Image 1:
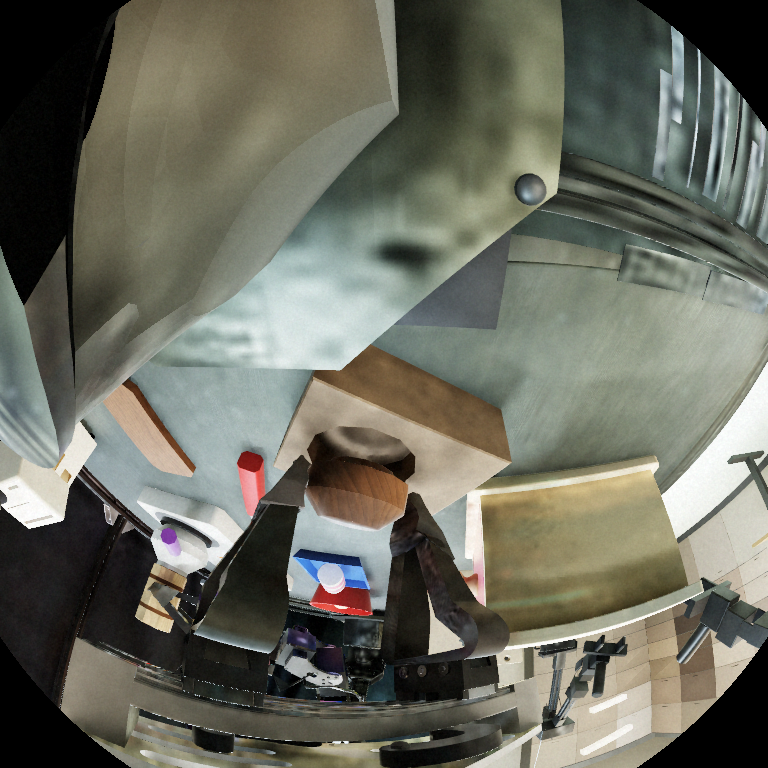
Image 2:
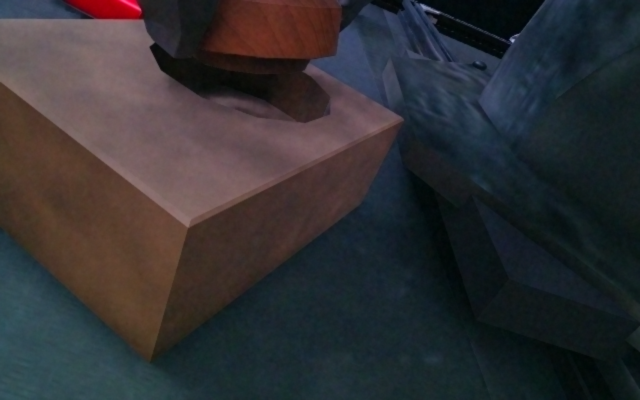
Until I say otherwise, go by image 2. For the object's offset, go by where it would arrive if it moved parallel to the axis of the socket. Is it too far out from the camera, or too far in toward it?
Too far in toward the camera, 1 mm.
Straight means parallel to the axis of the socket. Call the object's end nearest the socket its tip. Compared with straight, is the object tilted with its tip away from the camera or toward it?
It's tilted with its tip toward the camera.
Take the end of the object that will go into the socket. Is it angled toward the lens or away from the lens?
Toward the lens
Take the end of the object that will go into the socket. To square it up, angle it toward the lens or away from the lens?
Away from the lens
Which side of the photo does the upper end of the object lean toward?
The left.
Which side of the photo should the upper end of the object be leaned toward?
The right.
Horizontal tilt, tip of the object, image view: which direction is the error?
Right
